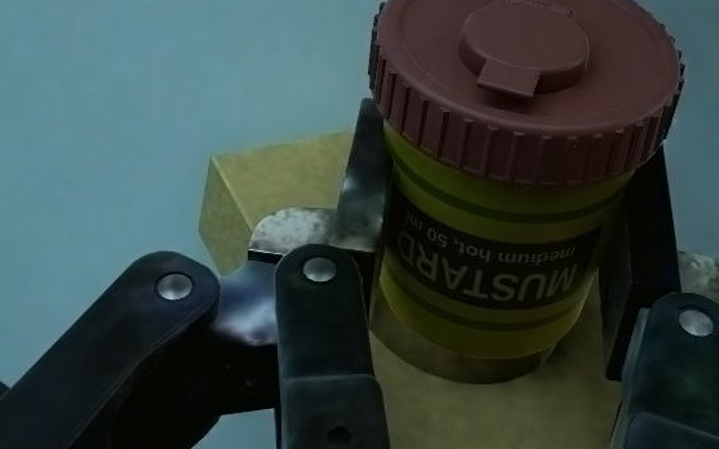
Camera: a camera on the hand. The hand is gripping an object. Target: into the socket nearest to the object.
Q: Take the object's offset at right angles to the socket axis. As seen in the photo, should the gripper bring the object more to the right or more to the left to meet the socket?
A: It should bring it more to the left.

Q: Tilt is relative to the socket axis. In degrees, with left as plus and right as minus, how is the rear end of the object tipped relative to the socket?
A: +8°

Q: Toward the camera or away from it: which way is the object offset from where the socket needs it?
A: Toward
